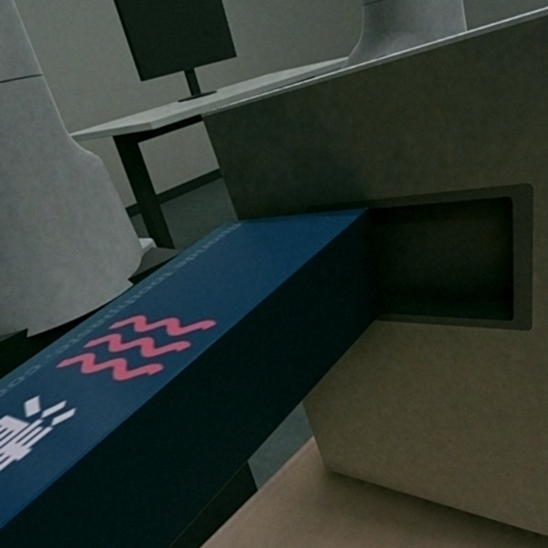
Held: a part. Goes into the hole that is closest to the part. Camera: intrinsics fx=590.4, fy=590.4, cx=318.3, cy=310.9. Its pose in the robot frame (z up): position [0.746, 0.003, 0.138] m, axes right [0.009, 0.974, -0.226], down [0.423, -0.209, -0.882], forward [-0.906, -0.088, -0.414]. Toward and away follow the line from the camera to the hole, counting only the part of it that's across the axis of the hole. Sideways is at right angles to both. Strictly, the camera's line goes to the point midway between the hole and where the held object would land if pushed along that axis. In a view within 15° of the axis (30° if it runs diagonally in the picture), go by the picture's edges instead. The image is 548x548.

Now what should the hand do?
Swing the part's tail end 5 degrees up in the image, pivoting on its leading end. Shift the part 0.0161 m down in the image and 0.0278 m towards the camera. Then guide it straight in.

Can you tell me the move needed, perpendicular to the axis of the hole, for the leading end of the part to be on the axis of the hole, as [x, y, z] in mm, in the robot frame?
[20.5, 24.7, -0.1]

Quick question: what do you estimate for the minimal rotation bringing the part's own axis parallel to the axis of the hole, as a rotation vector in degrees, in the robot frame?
[-3, -4, -1]

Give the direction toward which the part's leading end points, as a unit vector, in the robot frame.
[-0.78, 0.62, 0.09]

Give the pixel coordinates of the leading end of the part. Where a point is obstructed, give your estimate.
(302, 261)

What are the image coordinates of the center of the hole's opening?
(408, 263)

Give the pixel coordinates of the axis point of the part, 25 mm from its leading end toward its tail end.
(242, 309)

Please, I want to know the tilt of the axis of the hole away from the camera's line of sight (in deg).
40

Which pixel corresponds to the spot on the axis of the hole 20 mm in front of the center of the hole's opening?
(361, 299)

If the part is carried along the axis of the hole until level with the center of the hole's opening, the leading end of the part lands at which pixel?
(309, 256)

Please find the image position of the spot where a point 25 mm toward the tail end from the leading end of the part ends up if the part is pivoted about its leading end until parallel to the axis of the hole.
(238, 301)

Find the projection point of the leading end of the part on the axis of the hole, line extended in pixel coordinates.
(401, 268)

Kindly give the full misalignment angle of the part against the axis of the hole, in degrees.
5

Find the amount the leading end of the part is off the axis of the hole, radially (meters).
0.0321
